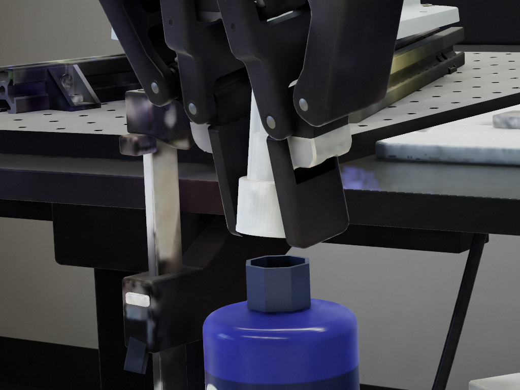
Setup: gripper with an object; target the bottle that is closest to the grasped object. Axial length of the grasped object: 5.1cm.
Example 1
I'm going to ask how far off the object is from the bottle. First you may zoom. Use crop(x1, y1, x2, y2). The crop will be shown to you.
crop(200, 170, 330, 300)
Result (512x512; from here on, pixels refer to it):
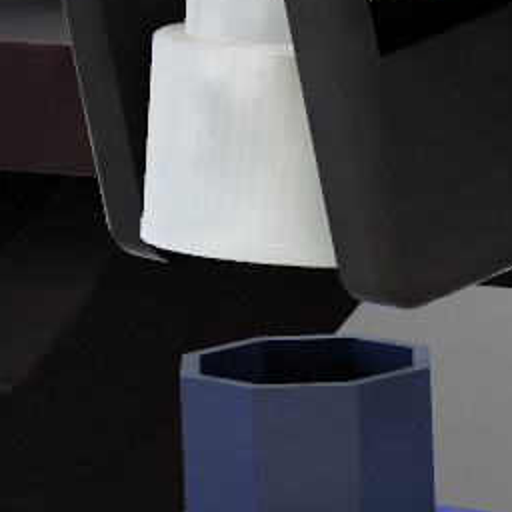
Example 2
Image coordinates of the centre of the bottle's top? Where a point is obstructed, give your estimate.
(306, 360)
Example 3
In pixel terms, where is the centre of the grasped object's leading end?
(310, 246)
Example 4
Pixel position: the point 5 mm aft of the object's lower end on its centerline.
(313, 185)
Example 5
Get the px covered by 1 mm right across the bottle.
12.1
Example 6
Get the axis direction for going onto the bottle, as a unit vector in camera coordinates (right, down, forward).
[0.04, 0.98, 0.17]
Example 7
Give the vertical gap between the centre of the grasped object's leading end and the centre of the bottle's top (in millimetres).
10.8 mm
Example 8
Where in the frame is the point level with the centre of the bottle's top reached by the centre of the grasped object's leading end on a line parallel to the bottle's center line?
(314, 376)
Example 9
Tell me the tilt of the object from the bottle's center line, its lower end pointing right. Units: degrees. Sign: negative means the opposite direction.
-5
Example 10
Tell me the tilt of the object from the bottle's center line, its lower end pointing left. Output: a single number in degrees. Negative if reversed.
5
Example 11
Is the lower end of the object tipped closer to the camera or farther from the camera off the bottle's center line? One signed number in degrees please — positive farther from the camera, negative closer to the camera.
-4
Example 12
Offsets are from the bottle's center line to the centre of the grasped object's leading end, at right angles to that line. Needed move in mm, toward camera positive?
-6.3 mm
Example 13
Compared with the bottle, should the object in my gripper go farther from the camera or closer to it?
It should go farther from the camera.
